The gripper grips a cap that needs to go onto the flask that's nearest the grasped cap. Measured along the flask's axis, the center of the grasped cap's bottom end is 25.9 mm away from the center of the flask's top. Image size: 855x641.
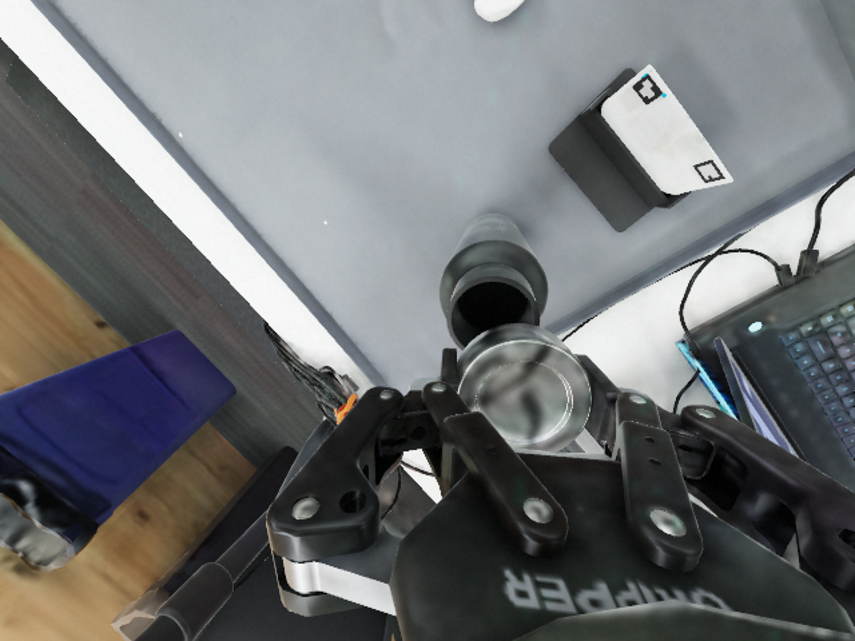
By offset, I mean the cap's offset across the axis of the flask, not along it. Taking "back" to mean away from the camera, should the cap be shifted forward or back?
forward
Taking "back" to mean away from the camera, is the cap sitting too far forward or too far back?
too far back
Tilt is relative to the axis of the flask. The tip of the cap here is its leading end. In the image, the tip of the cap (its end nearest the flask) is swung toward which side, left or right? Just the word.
left
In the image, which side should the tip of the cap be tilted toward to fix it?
Right
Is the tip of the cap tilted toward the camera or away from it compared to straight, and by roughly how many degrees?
Away from the camera, 5°
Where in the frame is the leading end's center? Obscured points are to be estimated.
[513, 379]
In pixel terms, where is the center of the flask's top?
[492, 321]
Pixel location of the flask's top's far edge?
[495, 361]
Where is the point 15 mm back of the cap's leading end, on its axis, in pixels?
[519, 395]
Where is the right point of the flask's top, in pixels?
[540, 317]
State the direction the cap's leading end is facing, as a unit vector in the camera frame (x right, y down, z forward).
[0.08, -0.29, 0.96]
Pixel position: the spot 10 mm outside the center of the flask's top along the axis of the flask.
[492, 328]
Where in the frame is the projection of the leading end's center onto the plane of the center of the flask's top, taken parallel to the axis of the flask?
[510, 354]
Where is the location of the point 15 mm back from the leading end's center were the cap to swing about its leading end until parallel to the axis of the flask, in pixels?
[516, 397]
